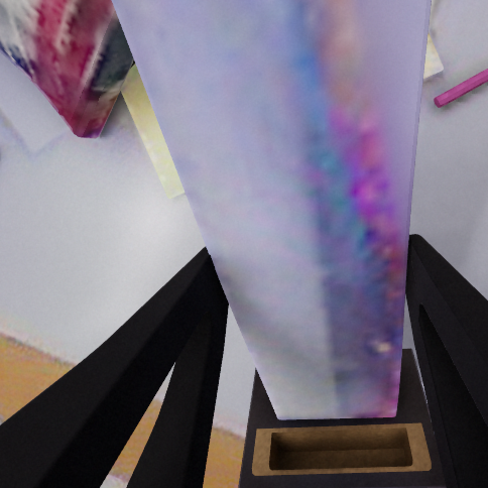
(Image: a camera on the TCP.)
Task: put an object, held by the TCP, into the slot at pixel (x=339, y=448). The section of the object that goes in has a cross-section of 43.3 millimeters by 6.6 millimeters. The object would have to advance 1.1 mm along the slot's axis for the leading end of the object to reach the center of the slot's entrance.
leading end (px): (335,409)
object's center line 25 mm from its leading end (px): (332,372)
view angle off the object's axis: 22°
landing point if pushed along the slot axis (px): (336,410)
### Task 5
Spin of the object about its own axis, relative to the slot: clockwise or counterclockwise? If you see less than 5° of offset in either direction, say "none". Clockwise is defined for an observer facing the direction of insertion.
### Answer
none
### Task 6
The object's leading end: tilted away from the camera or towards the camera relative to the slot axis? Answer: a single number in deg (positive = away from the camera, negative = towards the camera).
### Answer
0
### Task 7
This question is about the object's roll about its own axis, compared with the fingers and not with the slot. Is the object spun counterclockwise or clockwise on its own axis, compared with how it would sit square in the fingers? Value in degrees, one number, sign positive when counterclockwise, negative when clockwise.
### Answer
0
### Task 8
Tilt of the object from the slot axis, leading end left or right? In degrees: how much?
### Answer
1° left
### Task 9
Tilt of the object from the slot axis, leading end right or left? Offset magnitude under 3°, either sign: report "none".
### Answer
none
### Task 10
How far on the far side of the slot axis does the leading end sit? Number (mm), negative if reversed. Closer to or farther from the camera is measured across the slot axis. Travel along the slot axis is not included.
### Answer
11.1
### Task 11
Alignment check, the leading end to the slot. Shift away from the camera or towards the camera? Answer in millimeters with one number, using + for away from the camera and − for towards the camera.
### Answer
-11.1
